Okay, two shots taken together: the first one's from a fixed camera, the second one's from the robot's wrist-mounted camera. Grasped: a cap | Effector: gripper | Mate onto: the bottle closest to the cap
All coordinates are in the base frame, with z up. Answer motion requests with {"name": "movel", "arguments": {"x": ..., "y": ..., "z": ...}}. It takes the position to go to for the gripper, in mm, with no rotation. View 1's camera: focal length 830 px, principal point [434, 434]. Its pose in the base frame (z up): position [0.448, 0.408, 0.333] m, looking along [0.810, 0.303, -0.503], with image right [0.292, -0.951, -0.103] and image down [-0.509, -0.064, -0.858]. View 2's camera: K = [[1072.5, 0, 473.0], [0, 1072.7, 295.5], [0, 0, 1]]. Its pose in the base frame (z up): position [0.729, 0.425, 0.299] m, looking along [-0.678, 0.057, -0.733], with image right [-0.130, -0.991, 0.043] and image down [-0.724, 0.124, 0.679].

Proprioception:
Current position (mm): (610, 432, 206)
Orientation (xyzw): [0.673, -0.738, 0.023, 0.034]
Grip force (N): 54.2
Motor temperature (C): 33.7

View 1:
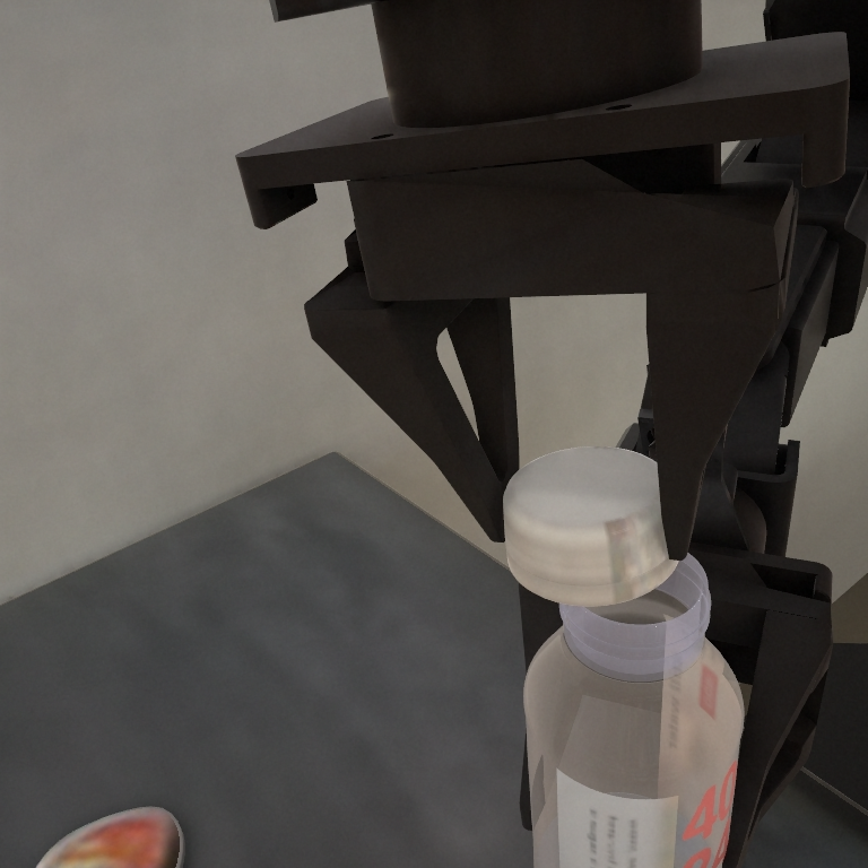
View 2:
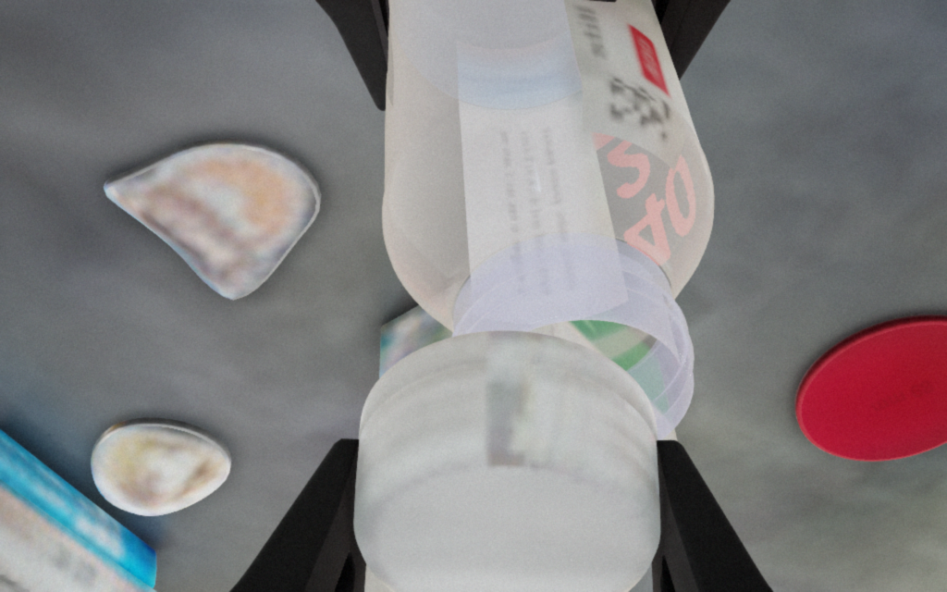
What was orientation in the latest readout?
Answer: [0.673, -0.738, 0.023, 0.034]
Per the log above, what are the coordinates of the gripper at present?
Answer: (610, 432, 206)
